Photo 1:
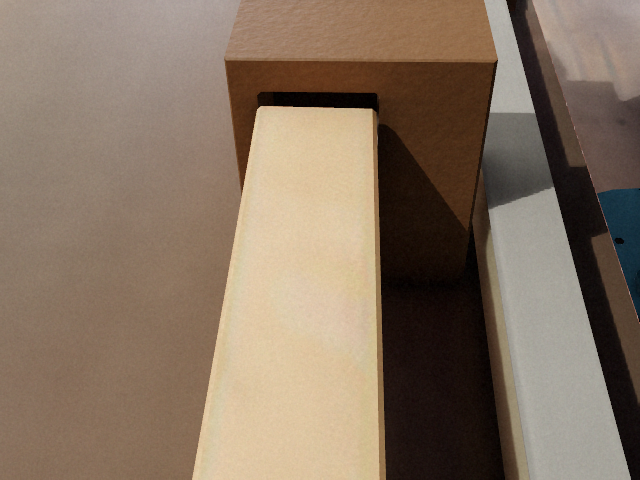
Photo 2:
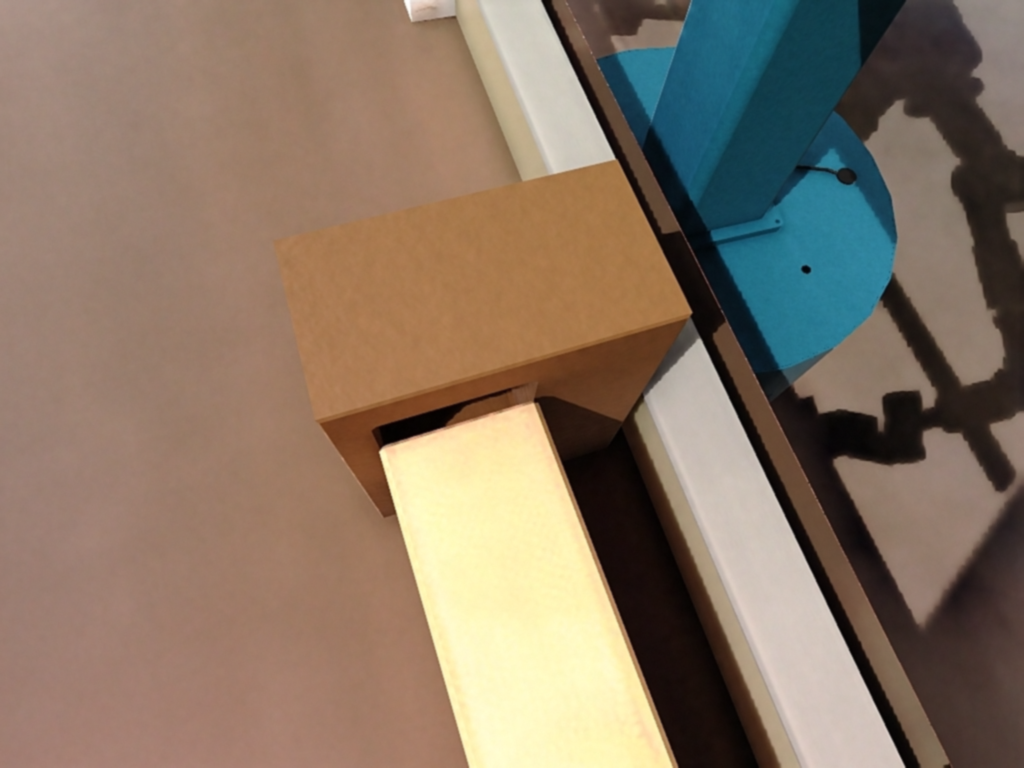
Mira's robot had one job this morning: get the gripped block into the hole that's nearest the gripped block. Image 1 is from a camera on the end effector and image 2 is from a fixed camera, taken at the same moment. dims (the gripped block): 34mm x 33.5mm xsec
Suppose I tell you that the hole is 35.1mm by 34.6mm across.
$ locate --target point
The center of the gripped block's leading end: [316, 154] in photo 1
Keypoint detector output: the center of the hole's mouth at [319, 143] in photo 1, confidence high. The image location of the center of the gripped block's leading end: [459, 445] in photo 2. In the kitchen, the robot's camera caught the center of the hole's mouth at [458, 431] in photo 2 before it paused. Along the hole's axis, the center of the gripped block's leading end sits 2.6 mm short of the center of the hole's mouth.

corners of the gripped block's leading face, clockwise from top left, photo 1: [257, 104], [376, 107], [370, 198], [263, 195]
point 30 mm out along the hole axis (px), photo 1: [313, 209]
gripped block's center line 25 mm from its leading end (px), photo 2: [495, 554]
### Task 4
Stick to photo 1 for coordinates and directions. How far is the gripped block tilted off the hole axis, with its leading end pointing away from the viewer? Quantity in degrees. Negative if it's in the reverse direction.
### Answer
-1
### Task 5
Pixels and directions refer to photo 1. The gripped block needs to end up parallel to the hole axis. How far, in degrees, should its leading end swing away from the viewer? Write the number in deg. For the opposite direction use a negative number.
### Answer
1
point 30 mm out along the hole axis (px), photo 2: [500, 563]
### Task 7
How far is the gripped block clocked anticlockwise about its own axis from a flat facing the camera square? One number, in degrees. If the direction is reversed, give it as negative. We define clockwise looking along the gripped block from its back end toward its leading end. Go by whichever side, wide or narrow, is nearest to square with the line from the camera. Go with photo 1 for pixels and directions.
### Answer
3
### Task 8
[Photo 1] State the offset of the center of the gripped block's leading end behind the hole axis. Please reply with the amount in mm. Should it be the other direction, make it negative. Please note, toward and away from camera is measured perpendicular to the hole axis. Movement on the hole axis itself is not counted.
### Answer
2
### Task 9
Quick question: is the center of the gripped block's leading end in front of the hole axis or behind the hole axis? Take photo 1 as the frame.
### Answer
behind
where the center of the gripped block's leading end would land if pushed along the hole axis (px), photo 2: [455, 435]
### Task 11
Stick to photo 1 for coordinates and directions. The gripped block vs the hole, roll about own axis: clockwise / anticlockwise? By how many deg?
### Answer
1° clockwise
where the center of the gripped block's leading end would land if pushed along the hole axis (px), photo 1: [317, 148]
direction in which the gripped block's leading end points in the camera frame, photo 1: [0.04, -0.70, 0.71]
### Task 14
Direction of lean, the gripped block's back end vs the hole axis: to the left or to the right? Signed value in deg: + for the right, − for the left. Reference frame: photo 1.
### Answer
1
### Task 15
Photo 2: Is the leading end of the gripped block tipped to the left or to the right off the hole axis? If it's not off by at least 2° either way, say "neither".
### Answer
neither
